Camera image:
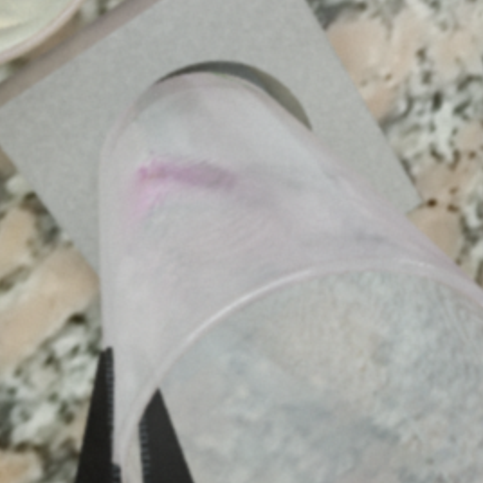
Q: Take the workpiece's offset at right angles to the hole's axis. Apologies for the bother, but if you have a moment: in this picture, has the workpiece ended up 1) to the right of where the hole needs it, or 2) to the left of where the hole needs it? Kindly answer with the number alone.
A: 2
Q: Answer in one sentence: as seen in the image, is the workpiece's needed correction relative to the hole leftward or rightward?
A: Its needed correction is rightward.
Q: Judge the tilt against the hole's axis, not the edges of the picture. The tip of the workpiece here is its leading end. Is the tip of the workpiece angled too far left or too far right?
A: Too far right
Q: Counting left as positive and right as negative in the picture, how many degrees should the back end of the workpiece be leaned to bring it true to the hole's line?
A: -3°
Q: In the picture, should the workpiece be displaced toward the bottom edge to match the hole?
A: Yes
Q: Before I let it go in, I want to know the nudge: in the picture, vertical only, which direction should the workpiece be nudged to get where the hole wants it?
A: Down
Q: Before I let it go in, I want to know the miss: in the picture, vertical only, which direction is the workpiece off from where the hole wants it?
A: Up
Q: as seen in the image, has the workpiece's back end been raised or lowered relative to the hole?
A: it's been lowered.
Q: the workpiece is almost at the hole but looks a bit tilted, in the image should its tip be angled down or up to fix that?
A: its tip should be angled down.
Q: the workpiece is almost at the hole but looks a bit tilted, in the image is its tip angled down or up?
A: its tip is angled up.
